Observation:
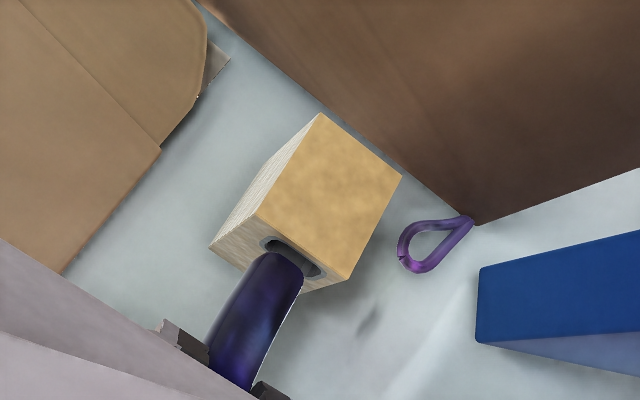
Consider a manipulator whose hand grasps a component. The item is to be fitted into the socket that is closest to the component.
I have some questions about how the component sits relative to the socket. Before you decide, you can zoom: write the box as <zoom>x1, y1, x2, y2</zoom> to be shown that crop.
<zoom>170, 190, 380, 400</zoom>
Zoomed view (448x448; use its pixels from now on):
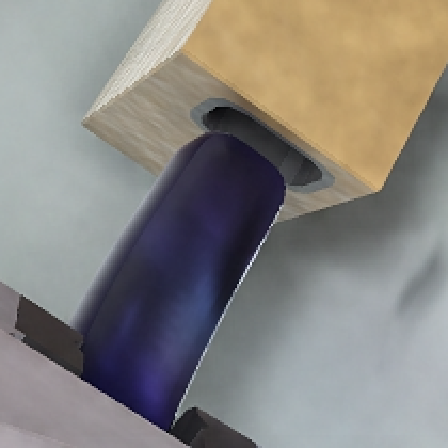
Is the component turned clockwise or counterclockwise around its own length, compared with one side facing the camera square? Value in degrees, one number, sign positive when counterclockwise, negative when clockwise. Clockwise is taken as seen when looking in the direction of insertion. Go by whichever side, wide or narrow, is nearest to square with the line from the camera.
-14
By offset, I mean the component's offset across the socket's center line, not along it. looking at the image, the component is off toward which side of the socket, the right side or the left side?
the left side
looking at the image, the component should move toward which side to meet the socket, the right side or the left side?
the right side
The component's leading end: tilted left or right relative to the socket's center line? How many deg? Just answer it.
1 deg left
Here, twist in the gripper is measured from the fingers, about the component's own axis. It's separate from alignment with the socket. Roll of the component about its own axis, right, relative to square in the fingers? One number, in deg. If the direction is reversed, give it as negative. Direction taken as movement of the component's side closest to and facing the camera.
2
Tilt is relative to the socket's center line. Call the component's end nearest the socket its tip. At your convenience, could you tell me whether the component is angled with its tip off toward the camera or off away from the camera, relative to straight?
Away
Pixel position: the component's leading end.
(243, 153)
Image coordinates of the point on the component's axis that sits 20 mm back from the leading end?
(177, 268)
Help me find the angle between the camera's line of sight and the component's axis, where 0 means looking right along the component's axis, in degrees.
67
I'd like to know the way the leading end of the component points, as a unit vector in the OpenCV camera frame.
[0.43, -0.75, 0.50]
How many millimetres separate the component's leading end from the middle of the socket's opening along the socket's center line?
2.2 mm
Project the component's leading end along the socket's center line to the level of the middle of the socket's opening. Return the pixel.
(250, 141)
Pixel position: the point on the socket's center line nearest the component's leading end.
(254, 159)
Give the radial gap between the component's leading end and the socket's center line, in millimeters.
1.8
